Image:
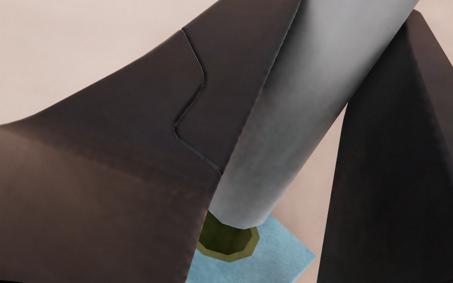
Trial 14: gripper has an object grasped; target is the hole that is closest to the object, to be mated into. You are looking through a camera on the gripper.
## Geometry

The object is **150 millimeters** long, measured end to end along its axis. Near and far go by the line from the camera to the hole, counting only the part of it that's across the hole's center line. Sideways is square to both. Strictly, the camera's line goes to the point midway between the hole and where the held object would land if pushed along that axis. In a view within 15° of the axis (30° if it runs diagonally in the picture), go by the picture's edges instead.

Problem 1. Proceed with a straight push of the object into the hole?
Not yet. Shift the object 0.0028 m further from the camera. Then slide it straight in.
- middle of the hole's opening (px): (220, 226)
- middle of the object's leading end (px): (232, 206)
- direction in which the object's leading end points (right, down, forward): [-0.36, 0.62, 0.70]
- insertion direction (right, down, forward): [-0.35, 0.64, 0.69]
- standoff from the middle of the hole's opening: 0.0109 m
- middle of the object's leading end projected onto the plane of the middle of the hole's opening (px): (216, 233)
